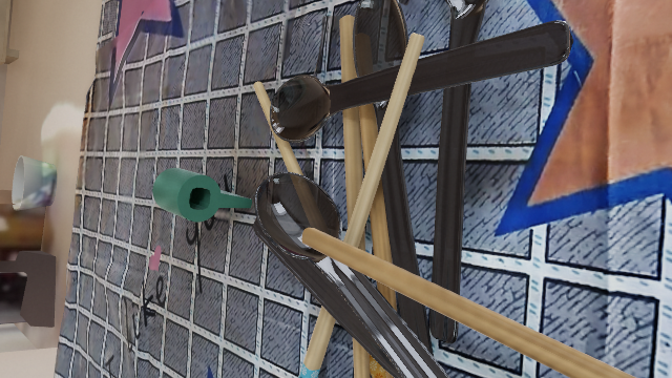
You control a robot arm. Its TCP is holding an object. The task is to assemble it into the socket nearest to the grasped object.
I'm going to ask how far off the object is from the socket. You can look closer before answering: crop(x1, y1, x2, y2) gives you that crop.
crop(170, 70, 440, 340)
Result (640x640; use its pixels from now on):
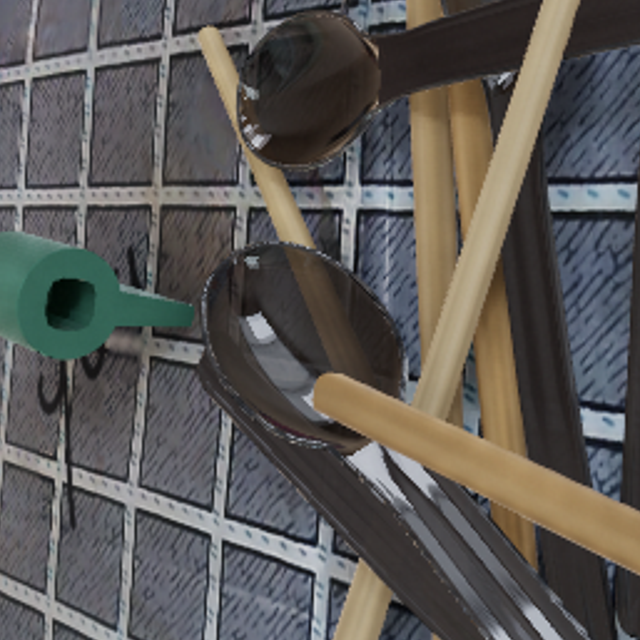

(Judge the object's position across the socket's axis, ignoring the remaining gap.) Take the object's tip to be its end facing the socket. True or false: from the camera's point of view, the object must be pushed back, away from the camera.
True

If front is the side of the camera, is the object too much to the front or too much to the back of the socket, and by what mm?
Too much to the front, 2.7 mm.

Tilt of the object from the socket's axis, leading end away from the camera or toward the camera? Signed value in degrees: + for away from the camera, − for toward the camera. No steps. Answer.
1.4

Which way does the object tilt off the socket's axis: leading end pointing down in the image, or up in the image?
up

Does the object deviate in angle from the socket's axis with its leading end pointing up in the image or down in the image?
up
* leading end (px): (327, 391)
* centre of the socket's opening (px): (70, 304)
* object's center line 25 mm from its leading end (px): (408, 431)
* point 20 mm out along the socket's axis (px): (108, 317)
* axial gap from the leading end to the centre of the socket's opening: 110.2 mm
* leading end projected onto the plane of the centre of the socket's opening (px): (61, 299)
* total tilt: 4.2°
